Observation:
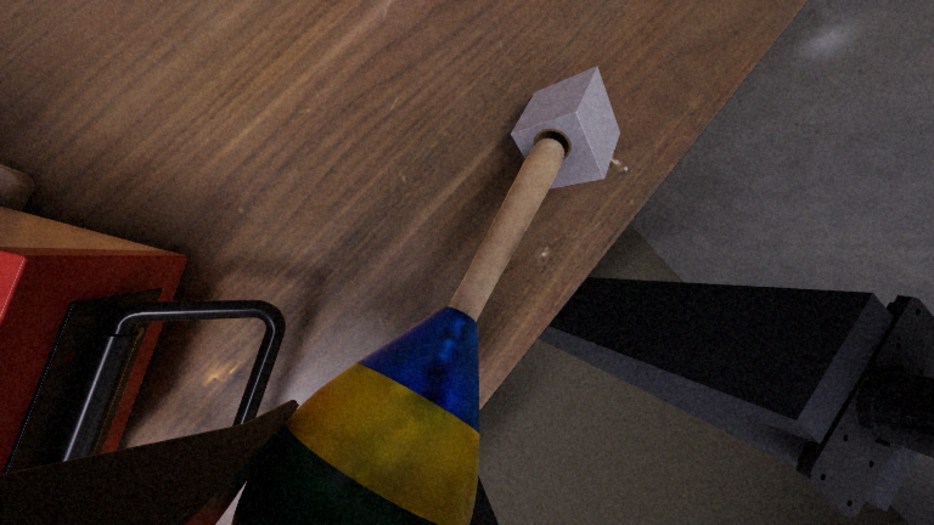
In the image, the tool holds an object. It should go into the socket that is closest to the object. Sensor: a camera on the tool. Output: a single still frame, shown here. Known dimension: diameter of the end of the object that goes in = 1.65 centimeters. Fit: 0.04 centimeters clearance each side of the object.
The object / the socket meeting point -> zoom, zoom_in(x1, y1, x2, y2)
zoom_in(440, 80, 610, 250)
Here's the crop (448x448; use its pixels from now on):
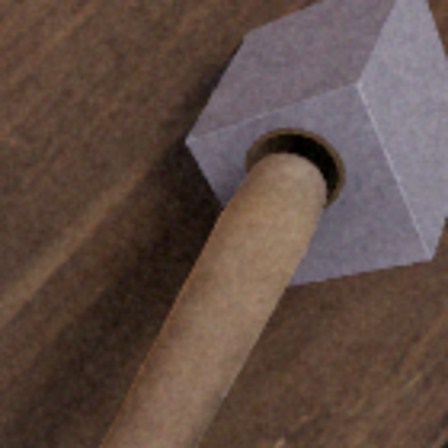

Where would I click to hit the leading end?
(291, 180)

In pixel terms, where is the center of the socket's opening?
(293, 172)

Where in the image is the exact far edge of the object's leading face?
(279, 206)

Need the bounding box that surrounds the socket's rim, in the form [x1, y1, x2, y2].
[251, 133, 338, 208]

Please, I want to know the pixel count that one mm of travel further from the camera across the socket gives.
4.2

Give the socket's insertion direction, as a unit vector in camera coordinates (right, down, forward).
[0.42, -0.79, 0.45]

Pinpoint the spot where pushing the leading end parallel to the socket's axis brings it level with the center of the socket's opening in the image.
(303, 156)

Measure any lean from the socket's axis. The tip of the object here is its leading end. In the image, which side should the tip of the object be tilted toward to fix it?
Left

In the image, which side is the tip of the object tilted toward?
Right

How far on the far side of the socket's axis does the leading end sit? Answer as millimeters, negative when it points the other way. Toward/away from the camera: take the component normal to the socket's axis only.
-4.4

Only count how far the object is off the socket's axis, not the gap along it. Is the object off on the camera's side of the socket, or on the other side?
the camera's side
